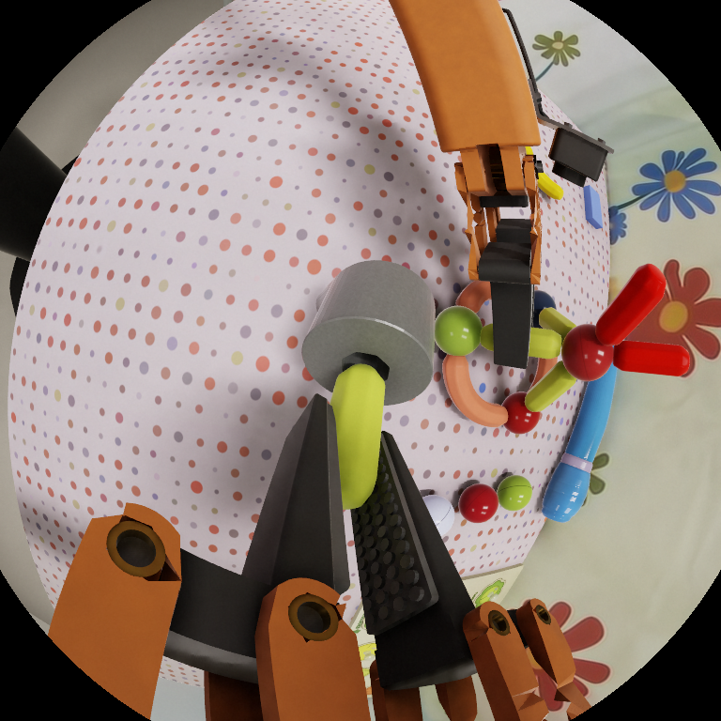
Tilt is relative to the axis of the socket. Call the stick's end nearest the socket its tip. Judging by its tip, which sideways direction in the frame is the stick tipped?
Left

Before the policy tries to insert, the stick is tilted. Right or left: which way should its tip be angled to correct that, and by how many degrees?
Right, 2 degrees

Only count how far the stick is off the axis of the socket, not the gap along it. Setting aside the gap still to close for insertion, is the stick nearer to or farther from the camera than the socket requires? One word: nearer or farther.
farther

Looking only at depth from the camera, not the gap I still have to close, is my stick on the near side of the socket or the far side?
It's on the far side.

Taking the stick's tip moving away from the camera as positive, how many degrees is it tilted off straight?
13°

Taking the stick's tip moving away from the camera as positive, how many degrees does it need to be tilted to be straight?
-13°
